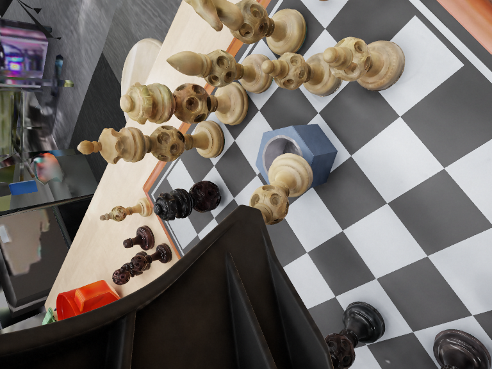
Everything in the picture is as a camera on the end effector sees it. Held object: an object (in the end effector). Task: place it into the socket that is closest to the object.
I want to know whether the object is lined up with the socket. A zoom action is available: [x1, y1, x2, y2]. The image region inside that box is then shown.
[190, 80, 350, 240]
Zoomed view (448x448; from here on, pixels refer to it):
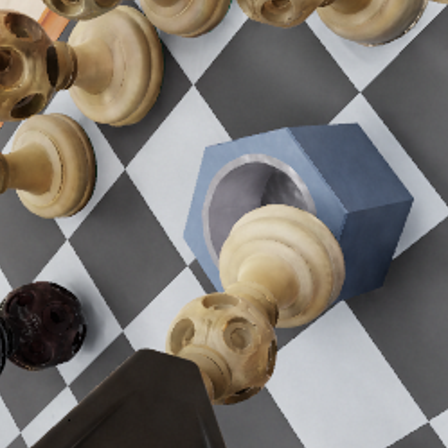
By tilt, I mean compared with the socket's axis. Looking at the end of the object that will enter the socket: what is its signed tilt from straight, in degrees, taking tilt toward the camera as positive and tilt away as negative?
-11°
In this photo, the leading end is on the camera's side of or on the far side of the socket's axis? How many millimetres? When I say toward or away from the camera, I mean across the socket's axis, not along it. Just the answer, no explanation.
Camera's side, 10.5 mm
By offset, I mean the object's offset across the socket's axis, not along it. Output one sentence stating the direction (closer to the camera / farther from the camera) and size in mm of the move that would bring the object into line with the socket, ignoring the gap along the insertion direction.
Move it 10.5 mm farther from the camera.
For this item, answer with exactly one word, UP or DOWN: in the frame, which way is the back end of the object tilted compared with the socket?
DOWN
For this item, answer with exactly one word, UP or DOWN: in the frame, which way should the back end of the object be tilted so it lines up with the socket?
UP
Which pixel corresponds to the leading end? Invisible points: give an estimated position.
(285, 261)
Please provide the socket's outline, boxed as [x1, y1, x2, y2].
[208, 162, 311, 287]
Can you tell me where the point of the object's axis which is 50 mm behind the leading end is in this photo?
(201, 367)
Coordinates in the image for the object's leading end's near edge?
(342, 245)
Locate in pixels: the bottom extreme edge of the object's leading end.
(305, 316)
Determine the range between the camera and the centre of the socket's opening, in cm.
21.7 cm
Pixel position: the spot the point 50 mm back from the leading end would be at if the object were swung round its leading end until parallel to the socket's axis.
(137, 300)
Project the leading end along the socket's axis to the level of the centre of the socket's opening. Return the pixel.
(301, 257)
